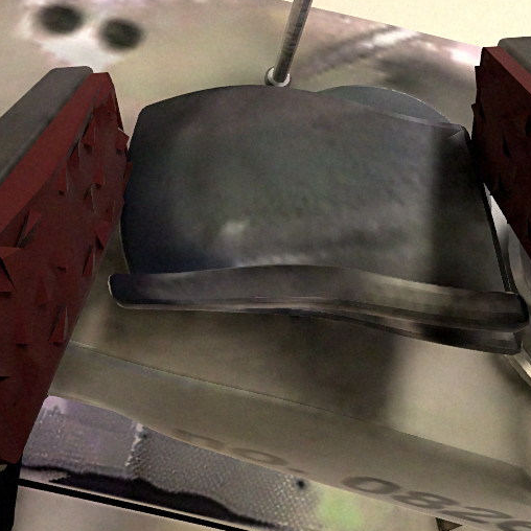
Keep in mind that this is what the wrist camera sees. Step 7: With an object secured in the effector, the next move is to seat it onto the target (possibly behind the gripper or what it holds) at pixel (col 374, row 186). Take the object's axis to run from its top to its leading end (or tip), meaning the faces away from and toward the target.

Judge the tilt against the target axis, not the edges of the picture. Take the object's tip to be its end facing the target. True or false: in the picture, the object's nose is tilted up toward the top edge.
False

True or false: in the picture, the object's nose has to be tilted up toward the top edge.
True

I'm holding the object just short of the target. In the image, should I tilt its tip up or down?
Up

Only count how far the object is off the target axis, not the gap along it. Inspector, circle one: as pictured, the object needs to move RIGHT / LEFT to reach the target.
Right

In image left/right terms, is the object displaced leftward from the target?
Yes

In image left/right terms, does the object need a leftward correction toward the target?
No

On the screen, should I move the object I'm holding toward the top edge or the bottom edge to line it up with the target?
top

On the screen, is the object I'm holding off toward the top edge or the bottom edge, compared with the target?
bottom

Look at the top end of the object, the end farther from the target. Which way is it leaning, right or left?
Left
